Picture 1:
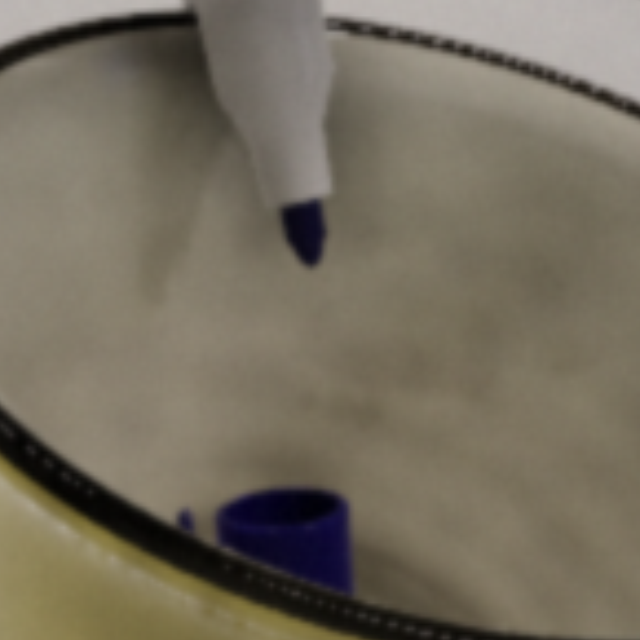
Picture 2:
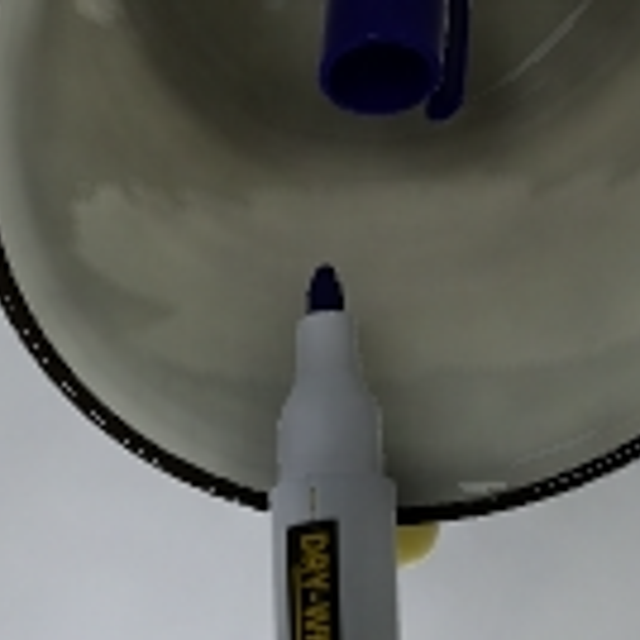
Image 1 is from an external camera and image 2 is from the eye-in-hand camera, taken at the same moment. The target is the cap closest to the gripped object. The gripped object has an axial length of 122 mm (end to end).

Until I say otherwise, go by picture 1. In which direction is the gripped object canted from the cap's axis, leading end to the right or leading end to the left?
right

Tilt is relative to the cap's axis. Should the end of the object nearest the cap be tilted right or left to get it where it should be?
left

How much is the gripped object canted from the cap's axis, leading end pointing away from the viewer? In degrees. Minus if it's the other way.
2

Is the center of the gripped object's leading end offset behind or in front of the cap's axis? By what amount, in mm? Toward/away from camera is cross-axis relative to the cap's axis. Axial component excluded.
behind, 0.5 mm

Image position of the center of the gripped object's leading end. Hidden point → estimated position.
(312, 267)

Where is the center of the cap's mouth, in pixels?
(281, 507)

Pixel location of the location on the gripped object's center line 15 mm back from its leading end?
(283, 127)

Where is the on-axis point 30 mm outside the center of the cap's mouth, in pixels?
(258, 244)

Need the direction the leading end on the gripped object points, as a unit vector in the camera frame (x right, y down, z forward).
[0.22, 0.92, 0.33]

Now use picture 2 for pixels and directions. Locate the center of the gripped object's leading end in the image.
(324, 264)

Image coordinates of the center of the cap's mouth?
(379, 78)

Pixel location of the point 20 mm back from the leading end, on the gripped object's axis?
(329, 423)

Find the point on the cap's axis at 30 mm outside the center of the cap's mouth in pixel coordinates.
(359, 302)

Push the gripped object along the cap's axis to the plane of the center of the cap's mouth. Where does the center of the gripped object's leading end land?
(343, 61)

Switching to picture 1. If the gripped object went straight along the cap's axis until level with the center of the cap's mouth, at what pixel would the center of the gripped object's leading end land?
(330, 502)

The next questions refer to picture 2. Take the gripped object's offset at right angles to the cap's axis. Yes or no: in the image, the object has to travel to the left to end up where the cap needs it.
No

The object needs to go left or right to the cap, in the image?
Right

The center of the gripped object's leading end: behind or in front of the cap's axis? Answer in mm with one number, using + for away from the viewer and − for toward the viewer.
-3.2
